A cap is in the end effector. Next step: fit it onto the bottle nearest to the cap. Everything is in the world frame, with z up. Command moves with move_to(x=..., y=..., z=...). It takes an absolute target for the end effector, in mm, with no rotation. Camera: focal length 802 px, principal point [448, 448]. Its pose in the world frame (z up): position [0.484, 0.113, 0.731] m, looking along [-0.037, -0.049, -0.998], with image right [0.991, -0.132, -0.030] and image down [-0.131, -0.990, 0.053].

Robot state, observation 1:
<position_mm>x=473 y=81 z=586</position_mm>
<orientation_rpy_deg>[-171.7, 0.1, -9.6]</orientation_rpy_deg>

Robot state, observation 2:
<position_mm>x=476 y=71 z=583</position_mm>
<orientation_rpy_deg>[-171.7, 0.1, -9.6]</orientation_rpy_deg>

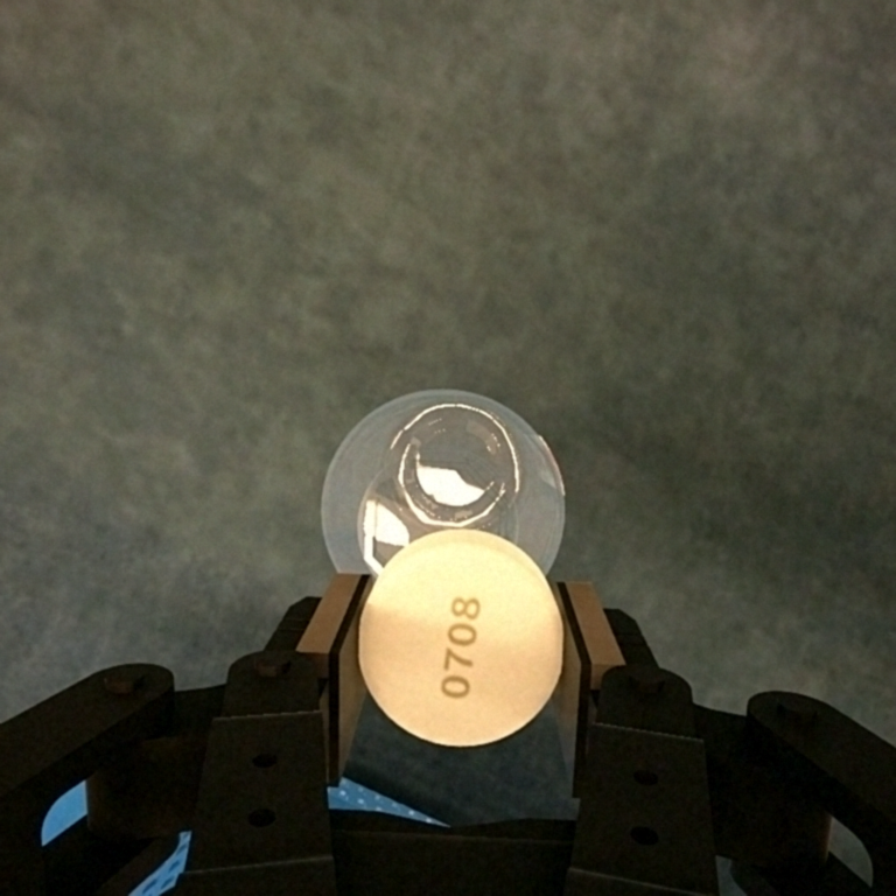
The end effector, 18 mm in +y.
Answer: move_to(x=476, y=89, z=583)
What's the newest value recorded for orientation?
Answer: [-171.7, 0.1, -9.6]
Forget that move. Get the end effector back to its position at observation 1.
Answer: move_to(x=473, y=81, z=586)
